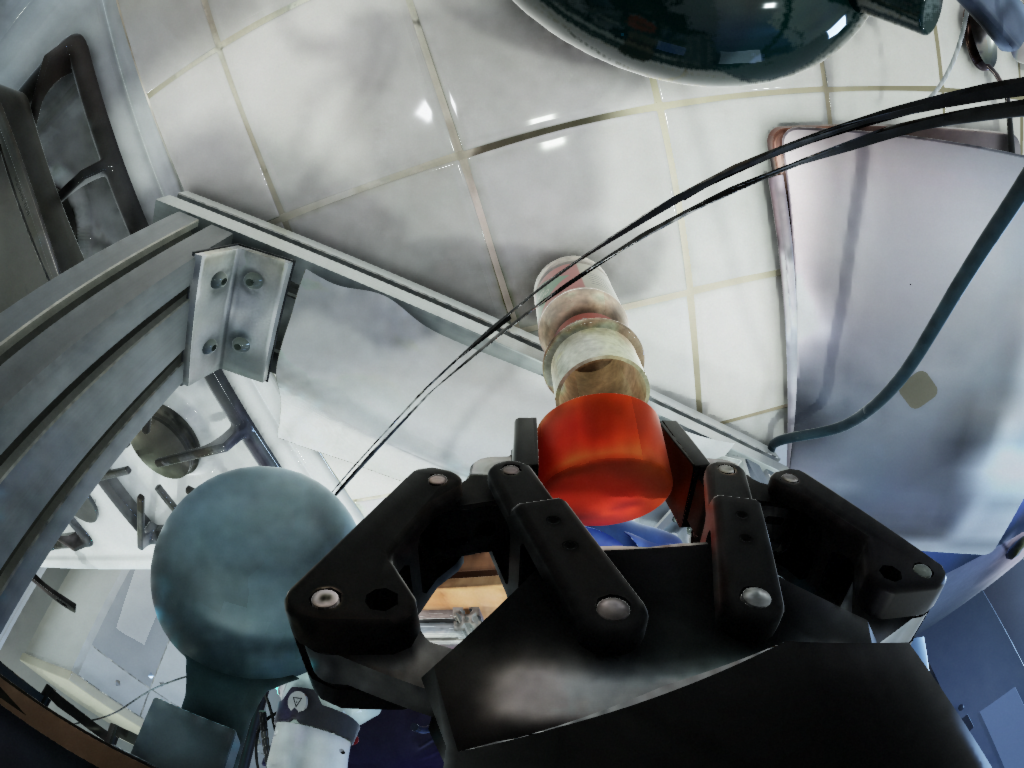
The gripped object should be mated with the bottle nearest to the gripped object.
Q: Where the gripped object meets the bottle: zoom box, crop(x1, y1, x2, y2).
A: crop(460, 250, 710, 500)
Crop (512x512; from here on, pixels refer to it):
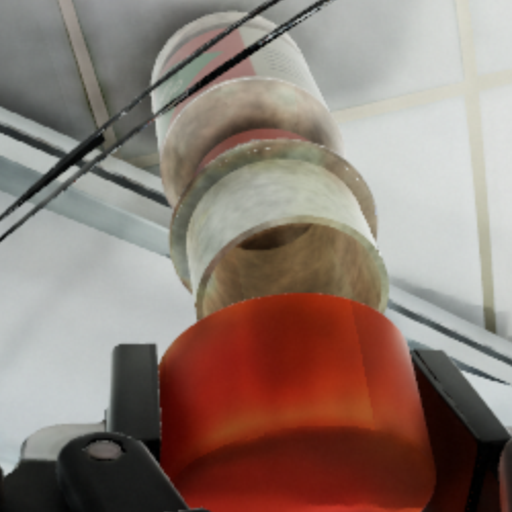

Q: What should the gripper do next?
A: Swing the gripped object's tail end 5° right and 13° toward the camera, pivoting on its leading end. Move the gripped object 5.2 mm right and 5.4 mm away from the camera. Then guide it straight on.

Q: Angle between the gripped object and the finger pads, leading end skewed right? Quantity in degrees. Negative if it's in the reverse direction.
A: -1
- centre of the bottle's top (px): (293, 301)
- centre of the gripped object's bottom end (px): (283, 377)
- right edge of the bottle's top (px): (389, 275)
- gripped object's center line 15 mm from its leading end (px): (292, 453)
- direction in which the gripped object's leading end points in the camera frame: [0.01, -0.73, 0.68]
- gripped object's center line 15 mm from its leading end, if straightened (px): (297, 438)
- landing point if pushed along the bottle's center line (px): (261, 286)
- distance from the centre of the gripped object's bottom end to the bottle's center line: 7.5 mm
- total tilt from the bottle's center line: 14°
